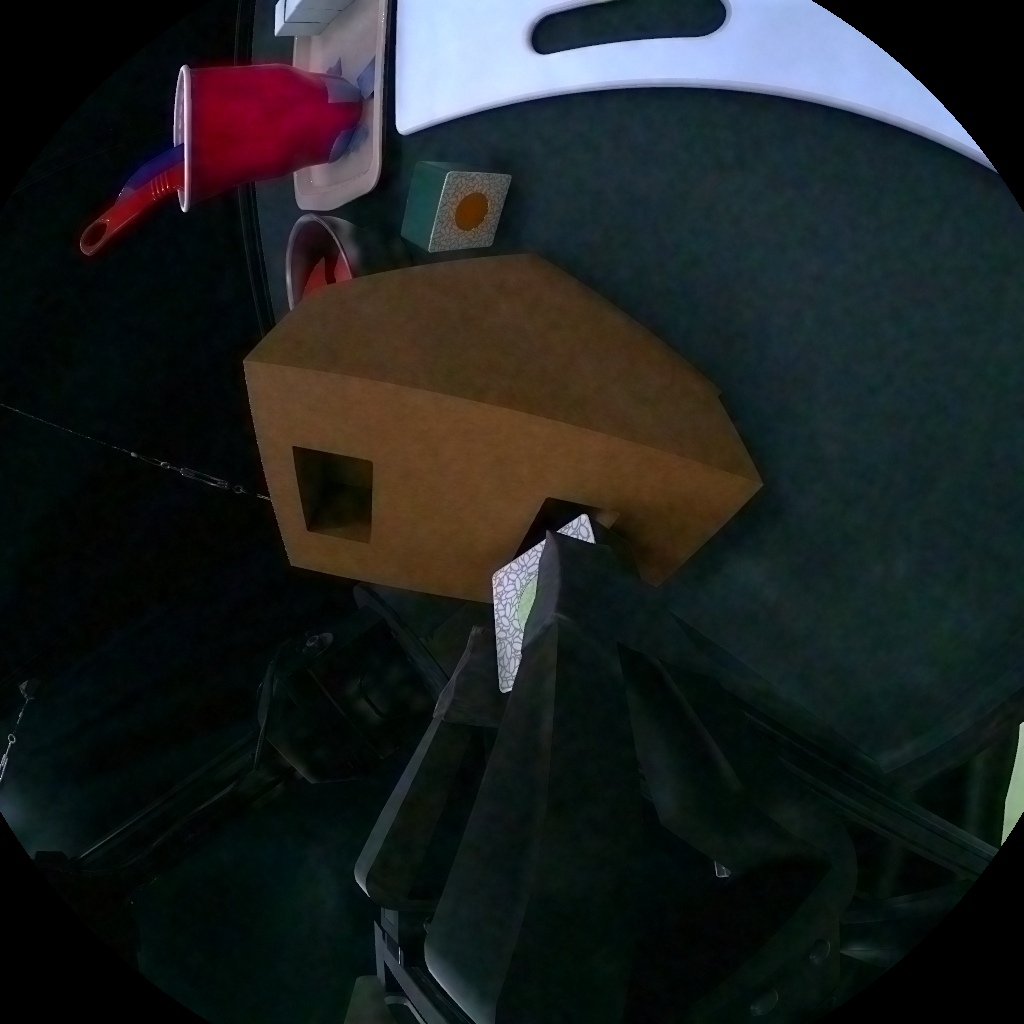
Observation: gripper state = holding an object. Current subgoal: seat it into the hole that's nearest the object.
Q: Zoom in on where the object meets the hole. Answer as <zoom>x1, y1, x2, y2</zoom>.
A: <zoom>460, 450, 670, 660</zoom>
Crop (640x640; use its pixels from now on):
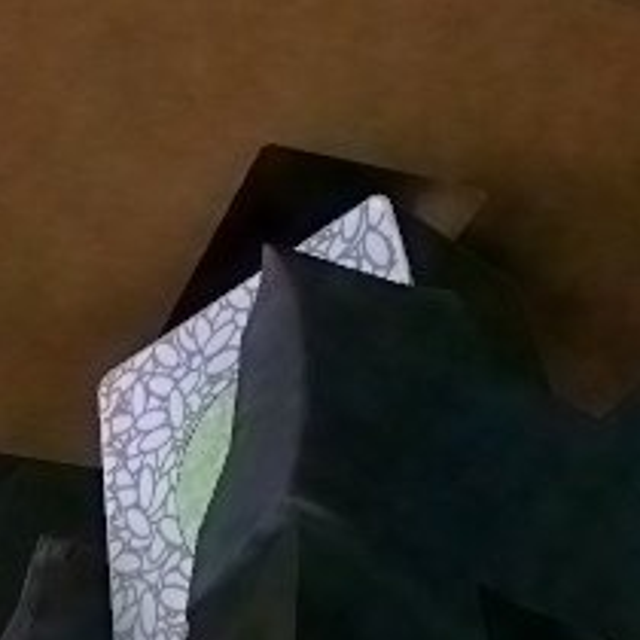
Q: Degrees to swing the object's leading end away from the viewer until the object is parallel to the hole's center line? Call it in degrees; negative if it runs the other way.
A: -2
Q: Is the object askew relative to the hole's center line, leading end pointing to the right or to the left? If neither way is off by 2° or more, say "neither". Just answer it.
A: Left
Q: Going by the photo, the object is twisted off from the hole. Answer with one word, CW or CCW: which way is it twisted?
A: CW
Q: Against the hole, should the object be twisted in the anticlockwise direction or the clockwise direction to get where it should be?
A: anticlockwise
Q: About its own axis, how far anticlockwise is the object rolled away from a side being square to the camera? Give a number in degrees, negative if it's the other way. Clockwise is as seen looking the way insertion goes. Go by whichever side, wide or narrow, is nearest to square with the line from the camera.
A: 35
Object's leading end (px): (303,328)
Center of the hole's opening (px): (303,285)
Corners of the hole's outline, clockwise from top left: (263,141), (493,191), (332,393), (143,363)
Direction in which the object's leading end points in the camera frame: [-0.08, -0.75, 0.66]
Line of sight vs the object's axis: 56°
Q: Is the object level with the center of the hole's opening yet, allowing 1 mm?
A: No
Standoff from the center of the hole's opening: 5 mm
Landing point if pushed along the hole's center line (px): (301,285)
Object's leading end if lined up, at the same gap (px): (306,329)
